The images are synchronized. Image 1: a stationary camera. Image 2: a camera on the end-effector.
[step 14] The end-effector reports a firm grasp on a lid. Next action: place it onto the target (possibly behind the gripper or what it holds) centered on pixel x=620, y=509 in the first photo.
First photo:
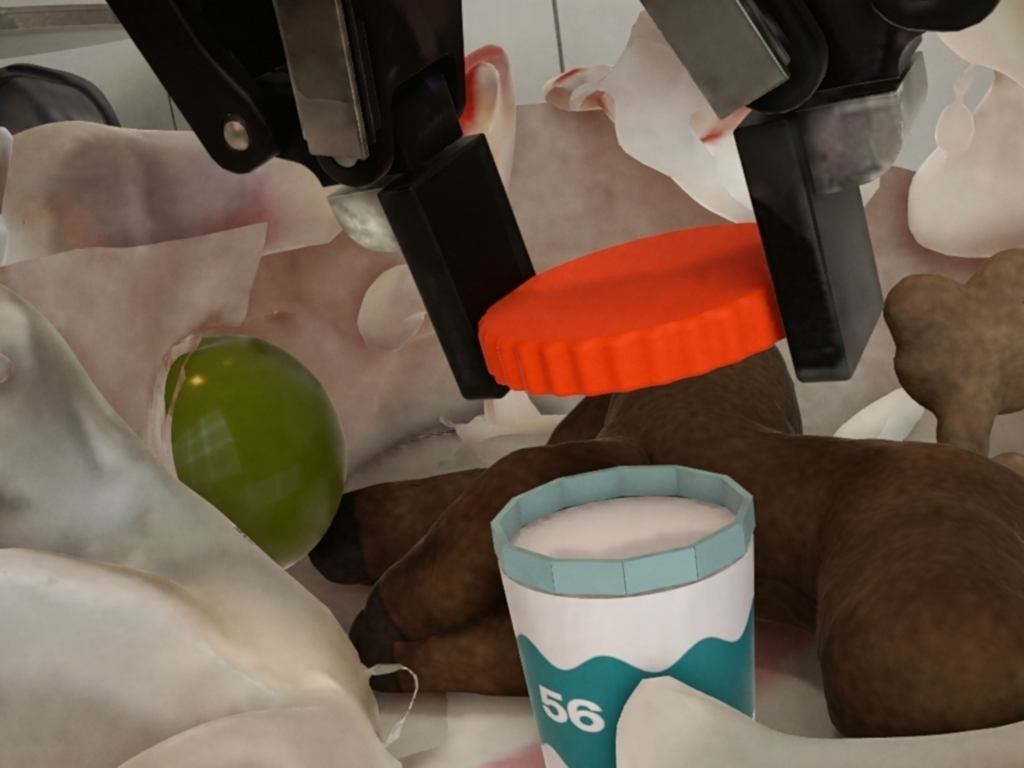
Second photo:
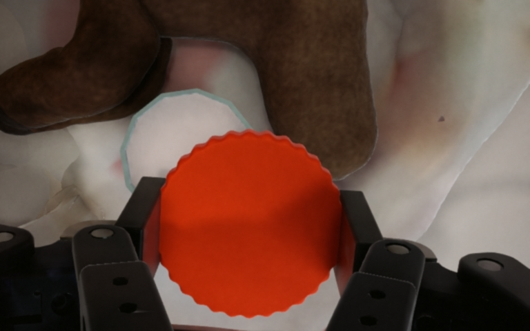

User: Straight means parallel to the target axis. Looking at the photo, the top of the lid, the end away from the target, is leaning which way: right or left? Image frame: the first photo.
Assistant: left
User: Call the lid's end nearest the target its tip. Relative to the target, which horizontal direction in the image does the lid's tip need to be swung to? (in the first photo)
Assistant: Left
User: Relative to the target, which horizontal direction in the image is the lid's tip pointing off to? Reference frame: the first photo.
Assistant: Right
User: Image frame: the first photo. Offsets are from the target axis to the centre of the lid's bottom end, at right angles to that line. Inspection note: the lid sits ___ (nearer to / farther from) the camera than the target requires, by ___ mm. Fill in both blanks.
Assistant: Nearer to, 21.3 mm
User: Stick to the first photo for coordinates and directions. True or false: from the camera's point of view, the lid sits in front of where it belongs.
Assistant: True
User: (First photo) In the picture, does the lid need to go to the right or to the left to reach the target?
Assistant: It needs to go to the left.
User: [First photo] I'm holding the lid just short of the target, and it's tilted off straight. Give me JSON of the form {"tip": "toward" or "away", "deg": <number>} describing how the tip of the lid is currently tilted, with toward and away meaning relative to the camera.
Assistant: {"tip": "away", "deg": 4.9}
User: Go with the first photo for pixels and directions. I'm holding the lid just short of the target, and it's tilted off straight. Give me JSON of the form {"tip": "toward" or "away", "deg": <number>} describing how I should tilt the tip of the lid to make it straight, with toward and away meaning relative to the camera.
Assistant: {"tip": "toward", "deg": 4.9}
